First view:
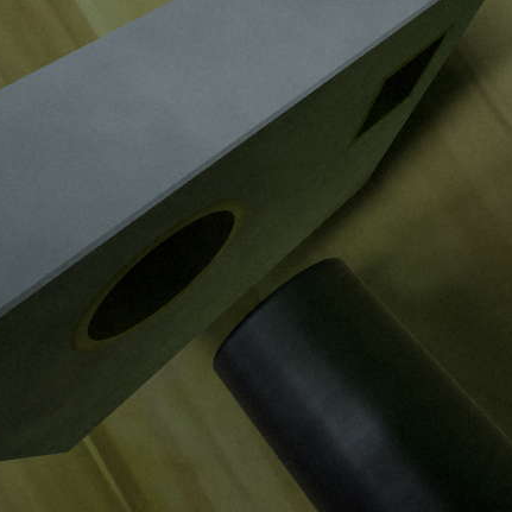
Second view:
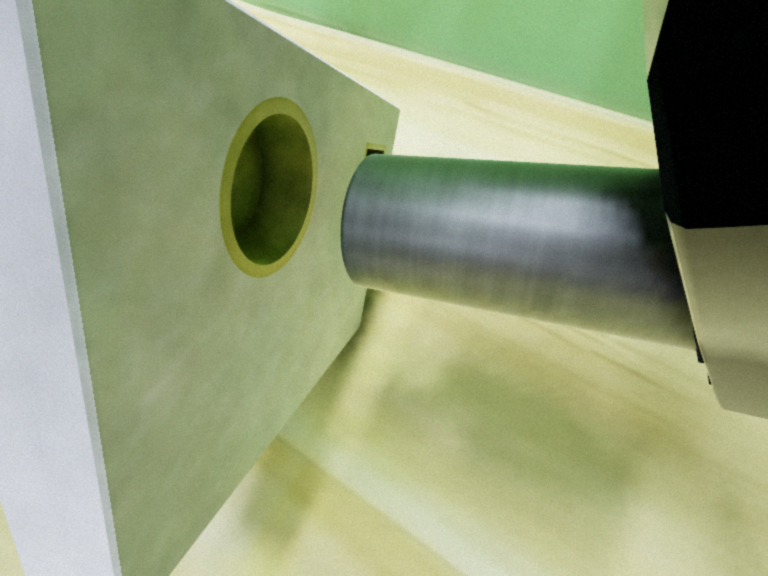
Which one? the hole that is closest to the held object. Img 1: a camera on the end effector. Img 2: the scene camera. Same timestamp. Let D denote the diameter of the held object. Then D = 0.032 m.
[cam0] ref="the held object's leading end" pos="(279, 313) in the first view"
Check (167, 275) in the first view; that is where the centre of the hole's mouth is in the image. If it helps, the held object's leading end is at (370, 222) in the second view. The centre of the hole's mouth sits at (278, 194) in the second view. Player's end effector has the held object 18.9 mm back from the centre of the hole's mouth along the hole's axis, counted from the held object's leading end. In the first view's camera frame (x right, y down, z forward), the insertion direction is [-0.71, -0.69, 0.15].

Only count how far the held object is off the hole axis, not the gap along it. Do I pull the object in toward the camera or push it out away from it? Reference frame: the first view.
Pull it in toward the camera, 5.9 mm.
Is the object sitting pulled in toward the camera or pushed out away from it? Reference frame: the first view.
Pushed out away from the camera, 5.9 mm.
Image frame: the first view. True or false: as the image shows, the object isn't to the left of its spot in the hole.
True
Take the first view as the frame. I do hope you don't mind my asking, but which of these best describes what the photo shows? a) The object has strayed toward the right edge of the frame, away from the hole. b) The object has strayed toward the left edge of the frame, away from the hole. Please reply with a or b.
a
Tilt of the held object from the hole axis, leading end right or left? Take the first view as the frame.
right
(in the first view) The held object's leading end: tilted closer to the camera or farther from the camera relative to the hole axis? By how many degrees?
9° farther
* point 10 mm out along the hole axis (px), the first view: (204, 314)
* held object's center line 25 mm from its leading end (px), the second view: (472, 235)
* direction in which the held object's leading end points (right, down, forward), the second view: [-0.93, -0.18, 0.33]
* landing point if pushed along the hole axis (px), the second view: (300, 205)
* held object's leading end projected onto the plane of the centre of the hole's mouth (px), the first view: (213, 245)
